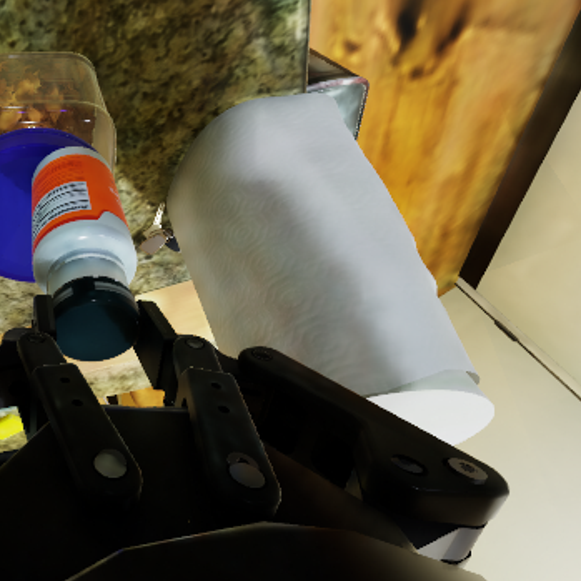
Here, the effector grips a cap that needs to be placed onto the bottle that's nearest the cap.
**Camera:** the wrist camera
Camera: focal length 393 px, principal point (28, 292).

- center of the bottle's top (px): (90, 305)
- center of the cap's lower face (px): (91, 310)
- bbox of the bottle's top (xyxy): [48, 275, 132, 331]
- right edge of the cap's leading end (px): (136, 304)
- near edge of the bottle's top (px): (85, 275)
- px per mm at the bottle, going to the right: 2.3
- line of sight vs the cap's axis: 44.8°
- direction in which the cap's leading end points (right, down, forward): [0.01, -0.66, 0.75]
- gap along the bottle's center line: 2.7 mm
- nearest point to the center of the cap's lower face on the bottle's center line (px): (90, 309)
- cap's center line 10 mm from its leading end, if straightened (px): (94, 328)
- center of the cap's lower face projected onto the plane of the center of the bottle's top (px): (90, 306)
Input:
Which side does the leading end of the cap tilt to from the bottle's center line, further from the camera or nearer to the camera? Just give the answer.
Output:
further
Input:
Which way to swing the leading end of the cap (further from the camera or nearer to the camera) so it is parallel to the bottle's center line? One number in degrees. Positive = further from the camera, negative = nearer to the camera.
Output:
-4.4
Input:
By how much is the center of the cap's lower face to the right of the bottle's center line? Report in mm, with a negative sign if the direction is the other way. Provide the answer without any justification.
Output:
0.2
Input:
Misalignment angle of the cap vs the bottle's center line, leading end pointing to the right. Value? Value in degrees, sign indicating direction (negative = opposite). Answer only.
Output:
0.0
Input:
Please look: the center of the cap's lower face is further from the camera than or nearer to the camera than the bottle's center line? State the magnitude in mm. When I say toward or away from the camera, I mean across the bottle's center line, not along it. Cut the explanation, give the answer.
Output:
0.6 mm further
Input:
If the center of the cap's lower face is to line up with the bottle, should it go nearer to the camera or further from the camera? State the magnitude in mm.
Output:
0.6 mm nearer
